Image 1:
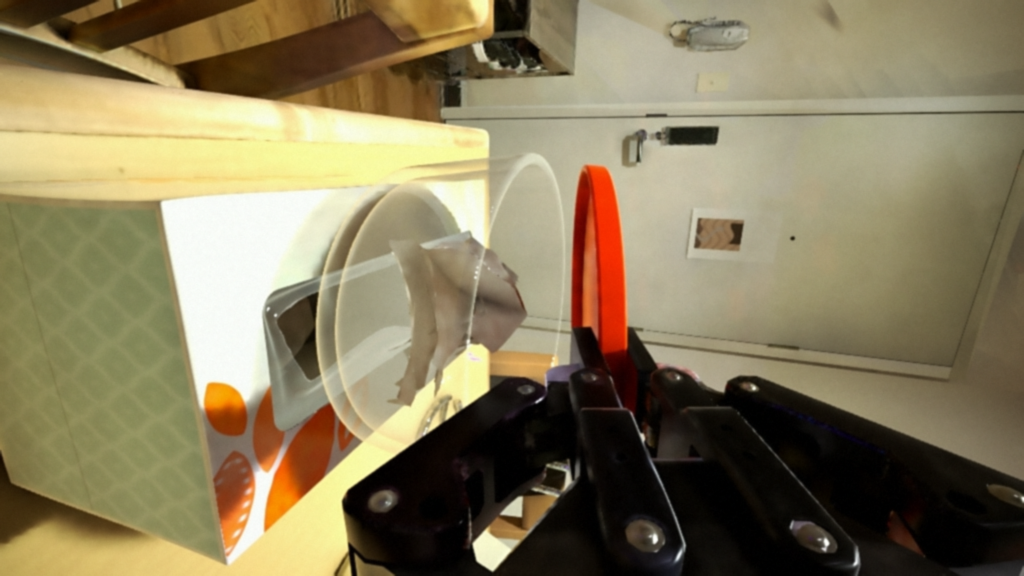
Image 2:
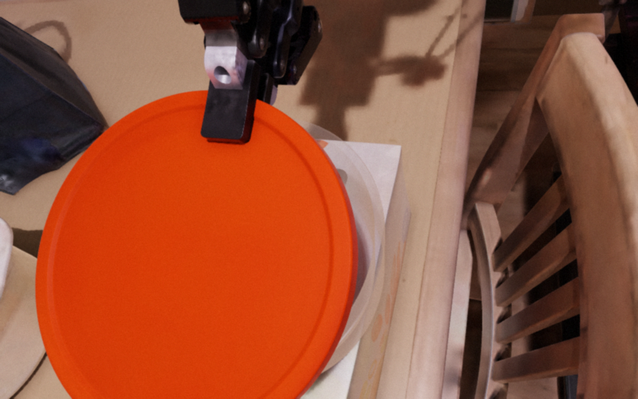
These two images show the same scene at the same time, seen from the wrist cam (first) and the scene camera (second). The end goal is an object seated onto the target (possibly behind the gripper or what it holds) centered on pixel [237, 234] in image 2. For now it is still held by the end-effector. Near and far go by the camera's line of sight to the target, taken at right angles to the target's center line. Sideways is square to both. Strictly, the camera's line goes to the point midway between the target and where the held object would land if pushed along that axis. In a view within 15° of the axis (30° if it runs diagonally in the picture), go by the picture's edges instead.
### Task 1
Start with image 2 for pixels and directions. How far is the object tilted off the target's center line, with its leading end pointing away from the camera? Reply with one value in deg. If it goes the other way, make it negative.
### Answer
8
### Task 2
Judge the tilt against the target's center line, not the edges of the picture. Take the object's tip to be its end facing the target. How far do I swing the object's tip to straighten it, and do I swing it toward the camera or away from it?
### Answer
8°, toward the camera
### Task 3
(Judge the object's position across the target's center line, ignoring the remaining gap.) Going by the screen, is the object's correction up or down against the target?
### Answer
The correction is up on the screen.
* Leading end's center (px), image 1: (580, 328)
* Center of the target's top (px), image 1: (530, 320)
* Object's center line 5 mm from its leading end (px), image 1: (590, 328)
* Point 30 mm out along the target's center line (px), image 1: (594, 329)
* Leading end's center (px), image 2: (189, 256)
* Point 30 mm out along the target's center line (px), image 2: (210, 209)
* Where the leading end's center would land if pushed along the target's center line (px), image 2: (209, 269)
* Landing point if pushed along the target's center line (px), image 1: (541, 323)
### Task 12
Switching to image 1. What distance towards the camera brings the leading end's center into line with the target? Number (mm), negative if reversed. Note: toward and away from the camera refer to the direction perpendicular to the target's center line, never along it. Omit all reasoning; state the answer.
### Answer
22.2
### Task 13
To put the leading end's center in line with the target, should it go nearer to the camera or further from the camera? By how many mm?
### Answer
22.2 mm nearer
